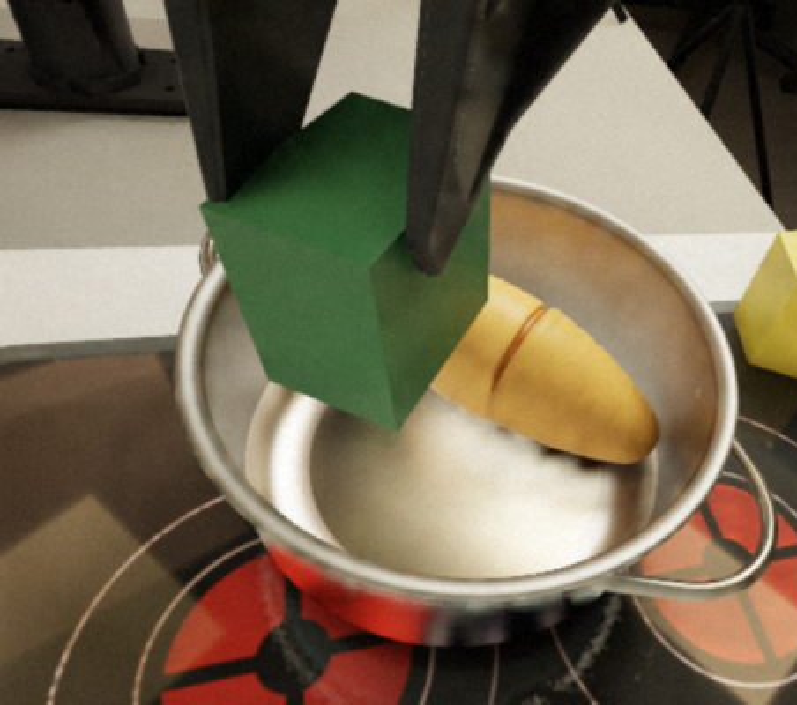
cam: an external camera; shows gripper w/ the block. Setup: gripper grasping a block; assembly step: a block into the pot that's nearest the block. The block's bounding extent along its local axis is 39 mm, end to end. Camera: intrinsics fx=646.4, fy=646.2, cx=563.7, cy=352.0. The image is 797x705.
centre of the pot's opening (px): [480, 328]
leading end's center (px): [386, 337]
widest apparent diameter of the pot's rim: 538 px
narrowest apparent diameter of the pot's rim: 401 px
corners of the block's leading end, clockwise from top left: [377, 260], [488, 299], [397, 432], [268, 380]
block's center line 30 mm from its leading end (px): [366, 213]
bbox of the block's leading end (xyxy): [268, 260, 488, 432]
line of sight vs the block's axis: 42°
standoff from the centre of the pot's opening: 0.0093 m
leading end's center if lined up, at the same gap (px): [485, 299]
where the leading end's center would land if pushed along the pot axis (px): [386, 366]
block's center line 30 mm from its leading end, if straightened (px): [385, 214]
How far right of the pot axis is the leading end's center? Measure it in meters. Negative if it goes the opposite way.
-0.0192
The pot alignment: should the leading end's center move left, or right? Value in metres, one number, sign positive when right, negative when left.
+0.0192
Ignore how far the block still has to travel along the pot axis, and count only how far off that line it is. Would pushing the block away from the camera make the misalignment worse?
No
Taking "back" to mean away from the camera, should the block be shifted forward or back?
back
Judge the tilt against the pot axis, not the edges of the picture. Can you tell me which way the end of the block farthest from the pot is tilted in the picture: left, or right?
Left
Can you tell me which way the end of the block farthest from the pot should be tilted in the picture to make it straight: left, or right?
Right
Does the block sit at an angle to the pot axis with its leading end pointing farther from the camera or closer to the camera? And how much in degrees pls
0°
